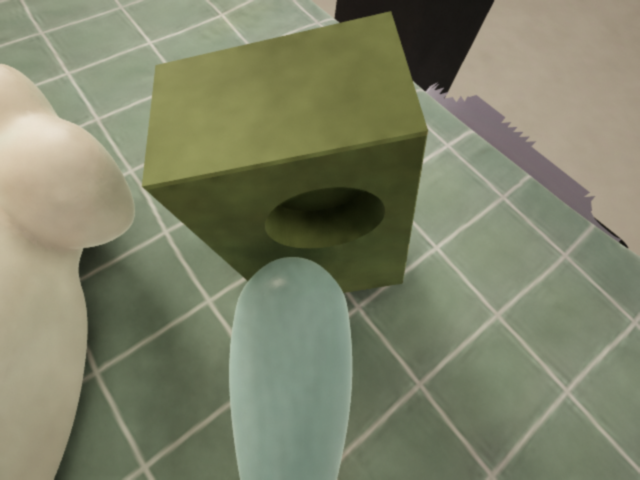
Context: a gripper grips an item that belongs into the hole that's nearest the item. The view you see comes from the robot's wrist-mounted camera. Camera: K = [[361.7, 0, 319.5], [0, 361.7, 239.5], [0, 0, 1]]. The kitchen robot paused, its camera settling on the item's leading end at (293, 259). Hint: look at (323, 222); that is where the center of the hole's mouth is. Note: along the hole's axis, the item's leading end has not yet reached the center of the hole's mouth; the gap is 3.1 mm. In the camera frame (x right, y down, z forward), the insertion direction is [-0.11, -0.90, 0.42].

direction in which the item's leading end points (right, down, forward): [0.00, -0.94, 0.34]
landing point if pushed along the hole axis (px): (292, 249)
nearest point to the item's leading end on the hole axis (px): (325, 233)
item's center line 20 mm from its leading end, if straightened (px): (299, 330)

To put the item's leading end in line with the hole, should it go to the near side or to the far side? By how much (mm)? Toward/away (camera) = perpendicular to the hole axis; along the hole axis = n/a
near side, 14.2 mm

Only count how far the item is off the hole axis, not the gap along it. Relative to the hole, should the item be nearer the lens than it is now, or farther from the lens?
Nearer

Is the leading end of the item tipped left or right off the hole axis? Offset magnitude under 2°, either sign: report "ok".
right

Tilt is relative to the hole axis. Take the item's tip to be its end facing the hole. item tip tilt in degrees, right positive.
7

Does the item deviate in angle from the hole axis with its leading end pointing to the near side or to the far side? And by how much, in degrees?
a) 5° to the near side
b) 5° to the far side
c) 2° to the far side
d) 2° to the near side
a

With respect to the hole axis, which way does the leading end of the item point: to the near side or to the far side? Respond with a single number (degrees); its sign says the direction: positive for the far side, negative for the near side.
-5
